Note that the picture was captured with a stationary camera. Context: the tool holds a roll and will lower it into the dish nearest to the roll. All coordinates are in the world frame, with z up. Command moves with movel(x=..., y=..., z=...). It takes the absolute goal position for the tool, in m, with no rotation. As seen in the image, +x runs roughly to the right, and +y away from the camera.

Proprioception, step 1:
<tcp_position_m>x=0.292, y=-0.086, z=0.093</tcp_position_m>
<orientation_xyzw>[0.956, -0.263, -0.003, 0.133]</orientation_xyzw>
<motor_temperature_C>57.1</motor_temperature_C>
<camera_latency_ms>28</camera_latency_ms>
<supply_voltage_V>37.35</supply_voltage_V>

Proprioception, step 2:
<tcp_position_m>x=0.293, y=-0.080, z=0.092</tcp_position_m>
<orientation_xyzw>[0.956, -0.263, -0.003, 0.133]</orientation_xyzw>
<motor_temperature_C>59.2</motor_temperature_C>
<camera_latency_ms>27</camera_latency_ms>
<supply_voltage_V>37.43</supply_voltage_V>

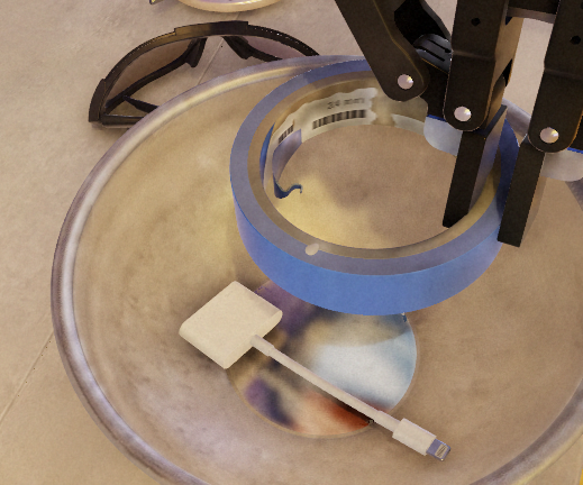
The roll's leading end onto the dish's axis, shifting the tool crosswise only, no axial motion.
movel(x=0.274, y=-0.099, z=0.092)

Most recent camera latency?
27 ms
